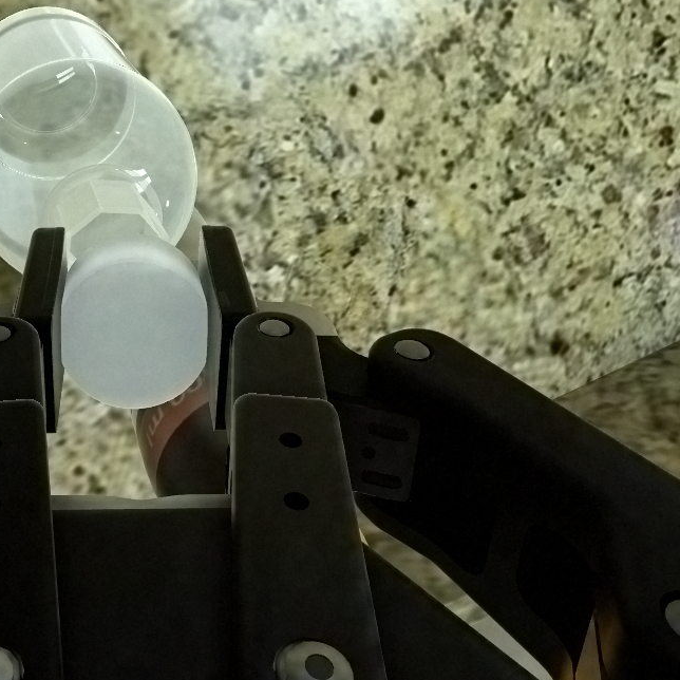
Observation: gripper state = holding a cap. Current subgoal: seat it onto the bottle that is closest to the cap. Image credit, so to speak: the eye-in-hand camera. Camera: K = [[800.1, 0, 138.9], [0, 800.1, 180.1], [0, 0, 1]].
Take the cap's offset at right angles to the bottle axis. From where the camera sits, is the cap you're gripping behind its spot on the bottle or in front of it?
Behind

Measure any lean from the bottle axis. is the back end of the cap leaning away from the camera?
no

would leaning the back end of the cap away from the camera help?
yes

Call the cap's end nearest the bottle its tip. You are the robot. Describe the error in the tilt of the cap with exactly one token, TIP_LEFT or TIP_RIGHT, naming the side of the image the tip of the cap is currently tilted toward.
TIP_RIGHT
